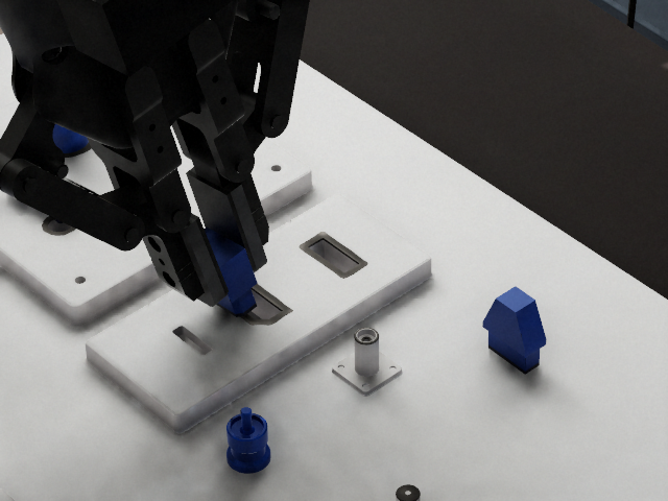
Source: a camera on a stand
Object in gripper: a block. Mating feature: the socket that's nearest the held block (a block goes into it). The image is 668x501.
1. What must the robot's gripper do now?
Tilt the block's tail end 13° right, pivoting on its leading end. Move the block 6.9 mm right and 2.3 mm away from the camera. Then guide it straight in.
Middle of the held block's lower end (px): [234, 303]
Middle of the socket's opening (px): [254, 304]
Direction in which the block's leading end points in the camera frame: [0.25, 0.74, 0.63]
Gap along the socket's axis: 2.8 mm
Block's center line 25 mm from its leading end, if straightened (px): [230, 248]
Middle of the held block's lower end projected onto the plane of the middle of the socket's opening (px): [234, 309]
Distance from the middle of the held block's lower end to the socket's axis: 7.3 mm
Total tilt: 13°
